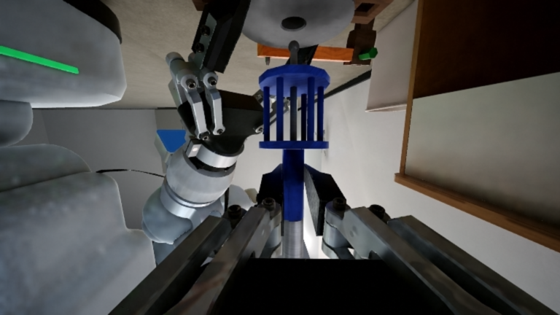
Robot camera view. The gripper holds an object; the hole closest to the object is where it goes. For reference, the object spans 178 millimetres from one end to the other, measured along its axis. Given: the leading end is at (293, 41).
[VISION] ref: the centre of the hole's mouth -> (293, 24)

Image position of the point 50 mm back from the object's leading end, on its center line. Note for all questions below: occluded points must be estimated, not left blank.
(293, 112)
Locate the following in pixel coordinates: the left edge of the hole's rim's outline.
(280, 25)
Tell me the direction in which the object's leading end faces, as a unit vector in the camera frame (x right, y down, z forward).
[0.00, -1.00, -0.06]
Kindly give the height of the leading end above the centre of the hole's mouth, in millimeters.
11.4 mm
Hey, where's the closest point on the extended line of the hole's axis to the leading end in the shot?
(293, 42)
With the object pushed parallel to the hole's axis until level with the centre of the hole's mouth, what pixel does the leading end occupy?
(293, 23)
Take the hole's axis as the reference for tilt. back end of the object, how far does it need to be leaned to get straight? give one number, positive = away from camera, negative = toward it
+6.8°
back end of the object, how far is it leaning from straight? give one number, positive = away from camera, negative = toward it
-6.8°
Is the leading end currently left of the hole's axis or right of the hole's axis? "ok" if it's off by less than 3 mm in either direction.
ok
